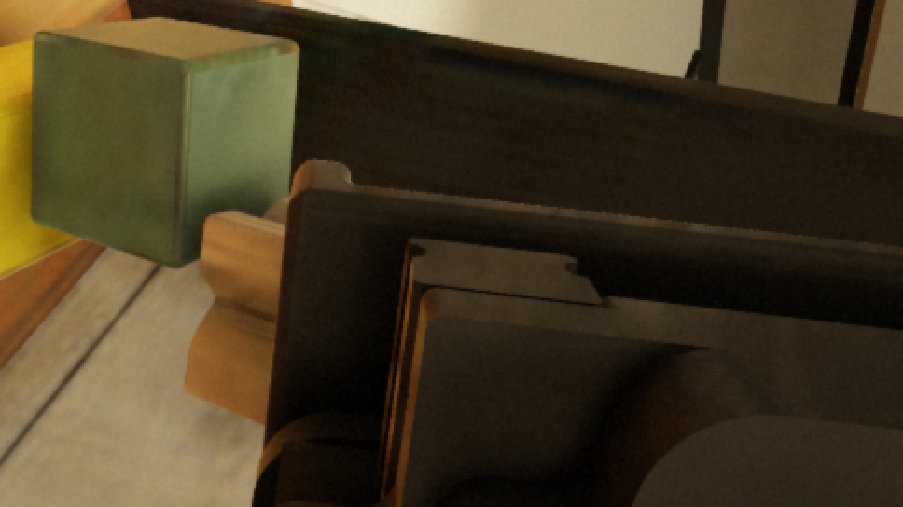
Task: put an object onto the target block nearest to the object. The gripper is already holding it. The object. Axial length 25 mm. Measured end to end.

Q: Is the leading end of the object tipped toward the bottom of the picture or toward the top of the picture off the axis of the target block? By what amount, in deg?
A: 0°
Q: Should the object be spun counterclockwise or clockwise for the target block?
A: Counterclockwise
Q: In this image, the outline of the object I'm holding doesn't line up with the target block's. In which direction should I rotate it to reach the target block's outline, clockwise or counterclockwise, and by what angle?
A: Counterclockwise, 7°.
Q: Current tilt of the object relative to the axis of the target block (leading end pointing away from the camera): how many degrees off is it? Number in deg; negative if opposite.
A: 0
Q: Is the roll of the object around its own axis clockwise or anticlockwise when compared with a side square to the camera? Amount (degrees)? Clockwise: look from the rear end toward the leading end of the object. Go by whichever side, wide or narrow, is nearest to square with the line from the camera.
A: anticlockwise, 21°
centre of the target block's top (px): (244, 149)
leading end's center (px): (243, 287)
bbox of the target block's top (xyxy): [177, 40, 303, 274]
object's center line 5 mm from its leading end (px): (272, 296)
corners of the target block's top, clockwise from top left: (187, 62), (303, 40), (289, 219), (177, 274)
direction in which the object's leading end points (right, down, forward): [-0.85, -0.18, 0.49]
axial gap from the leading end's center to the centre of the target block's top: 4.3 mm
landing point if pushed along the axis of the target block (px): (218, 279)
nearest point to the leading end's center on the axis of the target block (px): (269, 155)
